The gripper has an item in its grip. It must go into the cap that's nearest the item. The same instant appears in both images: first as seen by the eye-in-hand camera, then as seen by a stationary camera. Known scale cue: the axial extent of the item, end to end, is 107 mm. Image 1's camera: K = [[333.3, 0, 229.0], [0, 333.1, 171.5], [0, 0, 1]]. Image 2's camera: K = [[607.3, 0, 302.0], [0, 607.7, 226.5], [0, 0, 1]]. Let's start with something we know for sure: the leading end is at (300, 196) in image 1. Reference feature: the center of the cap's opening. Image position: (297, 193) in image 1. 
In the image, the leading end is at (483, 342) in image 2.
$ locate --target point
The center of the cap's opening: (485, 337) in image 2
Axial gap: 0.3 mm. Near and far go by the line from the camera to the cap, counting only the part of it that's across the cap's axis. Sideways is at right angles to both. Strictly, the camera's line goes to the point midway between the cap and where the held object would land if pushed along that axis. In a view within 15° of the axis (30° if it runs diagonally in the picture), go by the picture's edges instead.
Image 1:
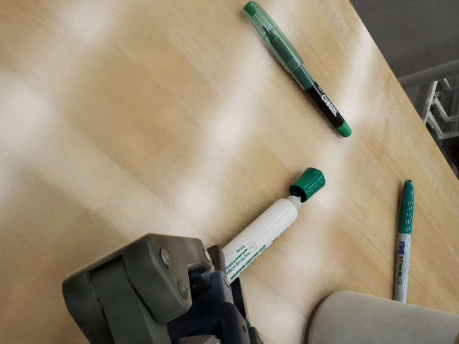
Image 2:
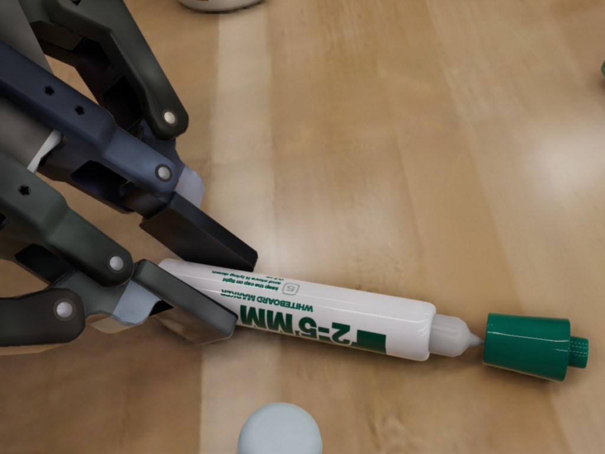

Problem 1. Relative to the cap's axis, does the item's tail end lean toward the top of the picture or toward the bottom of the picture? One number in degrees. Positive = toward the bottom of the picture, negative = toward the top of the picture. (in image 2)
-1
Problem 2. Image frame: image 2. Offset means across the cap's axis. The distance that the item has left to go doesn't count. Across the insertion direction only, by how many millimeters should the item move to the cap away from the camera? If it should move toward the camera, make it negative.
+2.4 mm
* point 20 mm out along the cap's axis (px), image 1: (280, 210)
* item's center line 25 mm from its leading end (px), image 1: (279, 216)
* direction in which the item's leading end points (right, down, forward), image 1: [0.68, -0.49, 0.54]
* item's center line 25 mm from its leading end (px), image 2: (398, 326)
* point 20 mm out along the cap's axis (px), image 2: (417, 327)
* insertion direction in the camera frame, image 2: [0.95, 0.11, -0.30]
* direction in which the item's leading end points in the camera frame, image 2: [0.94, 0.13, -0.31]
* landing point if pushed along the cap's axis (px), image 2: (484, 342)
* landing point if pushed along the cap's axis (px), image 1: (300, 196)
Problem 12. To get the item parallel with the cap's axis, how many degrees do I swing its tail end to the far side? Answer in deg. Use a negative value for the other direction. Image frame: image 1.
1
